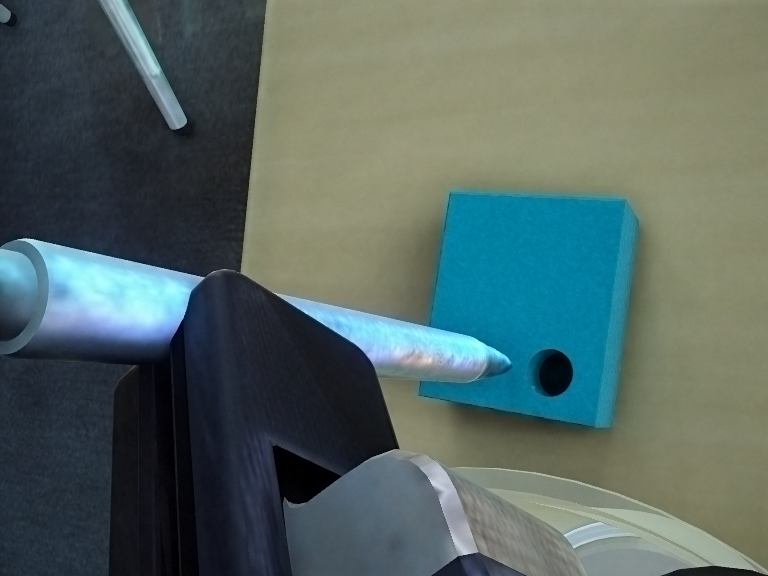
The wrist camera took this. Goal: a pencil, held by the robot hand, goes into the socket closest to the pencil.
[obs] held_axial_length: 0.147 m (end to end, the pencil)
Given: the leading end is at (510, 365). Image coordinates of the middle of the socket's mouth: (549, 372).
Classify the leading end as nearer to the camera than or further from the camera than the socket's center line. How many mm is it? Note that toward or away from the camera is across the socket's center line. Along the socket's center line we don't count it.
further, 8.6 mm
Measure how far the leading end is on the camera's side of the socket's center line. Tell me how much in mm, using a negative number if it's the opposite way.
-8.6
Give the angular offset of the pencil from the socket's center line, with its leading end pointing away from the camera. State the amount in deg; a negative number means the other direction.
0.7
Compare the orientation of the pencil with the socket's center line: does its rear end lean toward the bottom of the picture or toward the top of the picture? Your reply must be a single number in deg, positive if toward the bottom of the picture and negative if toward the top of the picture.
0.9
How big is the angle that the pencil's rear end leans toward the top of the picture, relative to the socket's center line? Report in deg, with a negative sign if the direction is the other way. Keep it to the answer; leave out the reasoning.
-0.9
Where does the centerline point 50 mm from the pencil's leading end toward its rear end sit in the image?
(426, 351)
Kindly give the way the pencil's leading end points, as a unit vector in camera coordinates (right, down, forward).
[0.43, 0.14, 0.89]
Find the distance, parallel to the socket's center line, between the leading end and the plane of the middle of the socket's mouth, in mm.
Unclear from nearly end-on: about 0 to 16 mm. A look from the side would help.
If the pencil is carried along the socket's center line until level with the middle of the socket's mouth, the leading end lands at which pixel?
(512, 366)
